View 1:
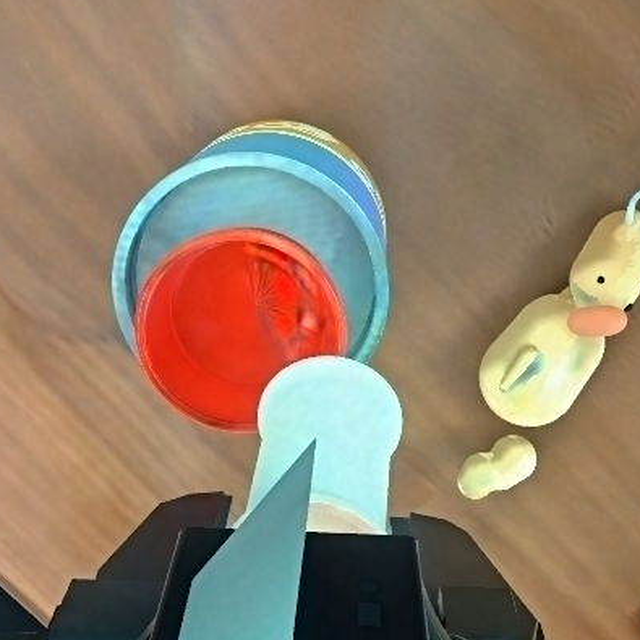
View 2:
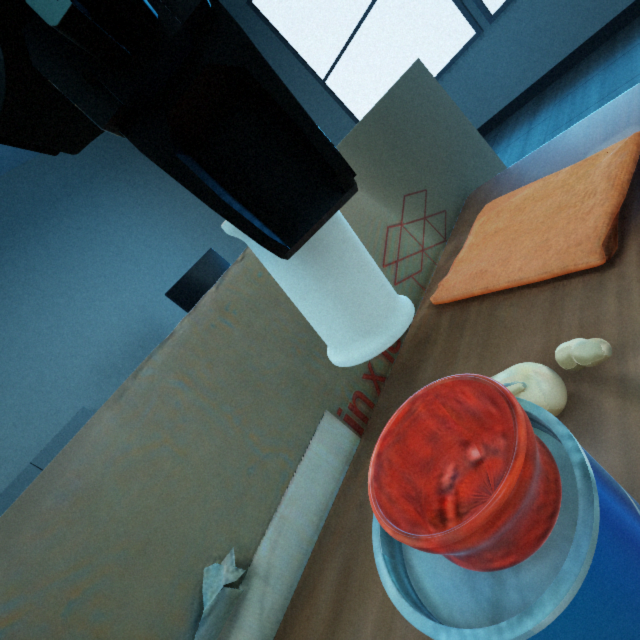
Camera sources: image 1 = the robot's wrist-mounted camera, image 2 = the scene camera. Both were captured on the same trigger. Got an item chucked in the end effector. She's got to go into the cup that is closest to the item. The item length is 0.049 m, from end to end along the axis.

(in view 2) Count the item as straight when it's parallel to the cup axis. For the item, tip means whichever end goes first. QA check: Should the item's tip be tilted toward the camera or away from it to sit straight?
The tip should be tilted 3° toward the camera.

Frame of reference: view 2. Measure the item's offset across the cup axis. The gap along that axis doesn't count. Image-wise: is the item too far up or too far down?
Too far up

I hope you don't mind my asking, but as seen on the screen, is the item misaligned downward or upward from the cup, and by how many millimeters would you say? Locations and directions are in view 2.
Upward, 12.5 mm

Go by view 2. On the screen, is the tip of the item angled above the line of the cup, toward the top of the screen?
No

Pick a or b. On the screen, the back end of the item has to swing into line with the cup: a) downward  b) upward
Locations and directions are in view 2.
a

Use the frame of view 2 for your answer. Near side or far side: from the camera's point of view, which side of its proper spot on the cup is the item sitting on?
Far side
